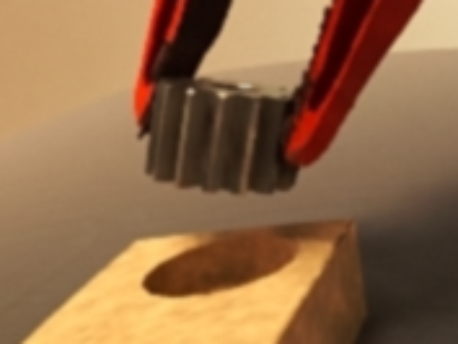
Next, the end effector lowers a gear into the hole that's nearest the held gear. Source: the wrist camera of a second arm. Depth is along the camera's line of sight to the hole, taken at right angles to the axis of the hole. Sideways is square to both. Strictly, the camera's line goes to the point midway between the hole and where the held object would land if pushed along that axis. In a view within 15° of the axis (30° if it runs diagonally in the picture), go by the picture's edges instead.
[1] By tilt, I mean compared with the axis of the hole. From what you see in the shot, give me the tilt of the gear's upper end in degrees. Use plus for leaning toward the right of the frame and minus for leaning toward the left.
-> 17°

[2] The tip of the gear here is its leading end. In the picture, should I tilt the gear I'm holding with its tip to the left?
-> No

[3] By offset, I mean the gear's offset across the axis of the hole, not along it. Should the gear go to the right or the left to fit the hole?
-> It should go to the left.

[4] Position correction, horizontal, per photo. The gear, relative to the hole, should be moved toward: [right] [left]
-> Left

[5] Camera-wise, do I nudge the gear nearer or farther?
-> nearer

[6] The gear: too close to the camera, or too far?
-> Too far

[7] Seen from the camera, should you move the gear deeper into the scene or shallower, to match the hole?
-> Shallower
